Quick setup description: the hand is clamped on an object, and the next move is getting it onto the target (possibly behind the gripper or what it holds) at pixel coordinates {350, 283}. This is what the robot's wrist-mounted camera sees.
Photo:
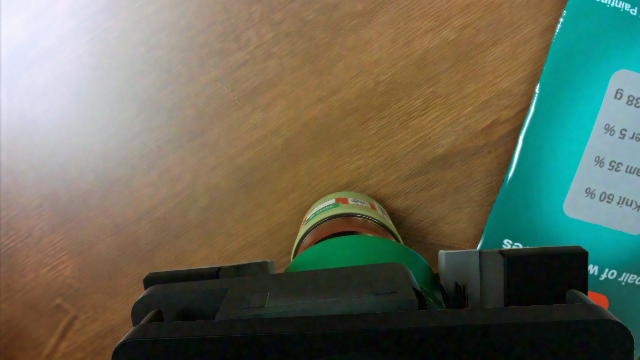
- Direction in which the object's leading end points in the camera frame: [0.04, -0.50, 0.87]
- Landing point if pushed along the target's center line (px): (353, 263)
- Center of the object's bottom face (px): (357, 298)
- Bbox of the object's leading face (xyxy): [278, 234, 438, 351]
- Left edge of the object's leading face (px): (278, 302)
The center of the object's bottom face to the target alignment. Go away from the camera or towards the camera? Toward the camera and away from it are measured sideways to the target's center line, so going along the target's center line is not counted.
Away
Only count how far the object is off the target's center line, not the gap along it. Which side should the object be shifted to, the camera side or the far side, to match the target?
The far side, 10.6 mm.
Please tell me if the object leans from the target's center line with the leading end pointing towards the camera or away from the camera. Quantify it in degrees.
Towards, 20°
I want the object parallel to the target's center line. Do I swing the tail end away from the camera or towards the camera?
Towards
